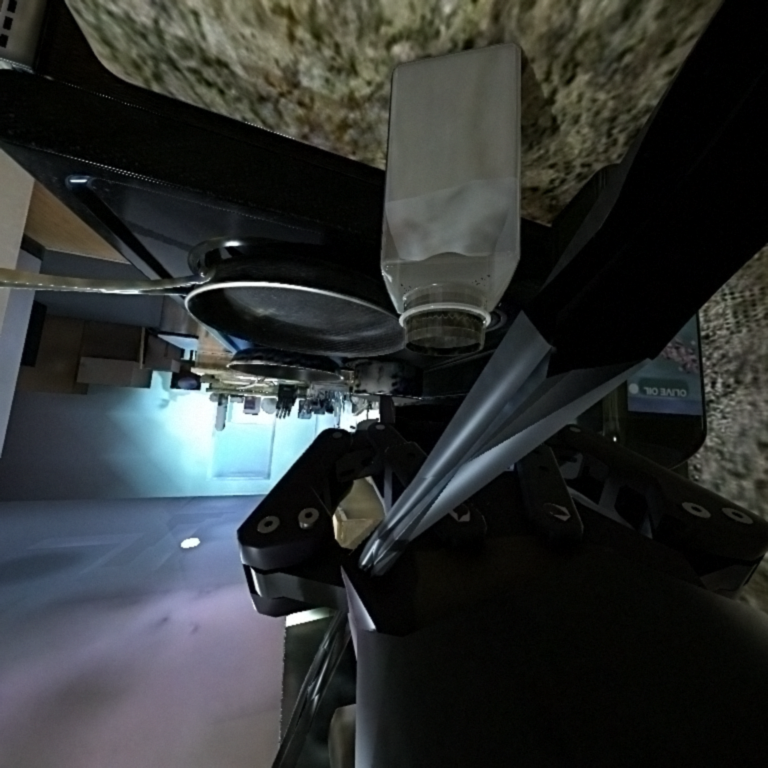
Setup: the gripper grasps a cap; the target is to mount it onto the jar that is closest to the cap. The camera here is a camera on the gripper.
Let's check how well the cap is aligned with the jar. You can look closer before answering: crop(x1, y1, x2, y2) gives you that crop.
crop(290, 280, 520, 510)
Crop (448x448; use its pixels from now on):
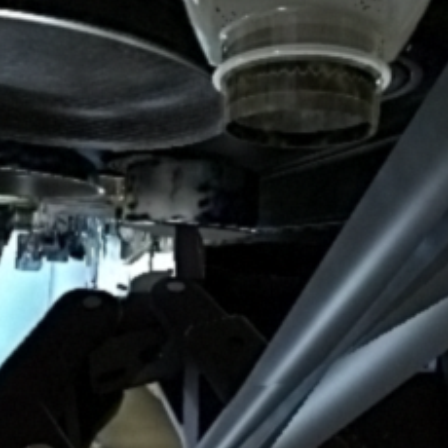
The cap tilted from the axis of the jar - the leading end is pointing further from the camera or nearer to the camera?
Nearer
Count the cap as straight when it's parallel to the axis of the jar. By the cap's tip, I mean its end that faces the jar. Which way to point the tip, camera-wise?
Away from the camera.
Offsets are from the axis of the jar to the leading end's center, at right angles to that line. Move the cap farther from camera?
Yes
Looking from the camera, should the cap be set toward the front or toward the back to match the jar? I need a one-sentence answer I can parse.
It should be set toward the back.
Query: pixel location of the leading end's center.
[290, 256]
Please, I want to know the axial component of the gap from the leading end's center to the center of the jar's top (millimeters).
40.5
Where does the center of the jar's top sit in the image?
[297, 131]
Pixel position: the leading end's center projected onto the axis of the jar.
[292, 257]
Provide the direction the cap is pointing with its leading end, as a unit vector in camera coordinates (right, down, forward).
[0.00, -1.00, -0.09]
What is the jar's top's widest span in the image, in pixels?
156
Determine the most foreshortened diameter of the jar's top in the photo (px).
39
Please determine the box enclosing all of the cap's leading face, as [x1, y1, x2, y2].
[194, 241, 393, 279]
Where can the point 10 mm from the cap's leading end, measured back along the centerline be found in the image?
[289, 291]
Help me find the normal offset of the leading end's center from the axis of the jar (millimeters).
15.2
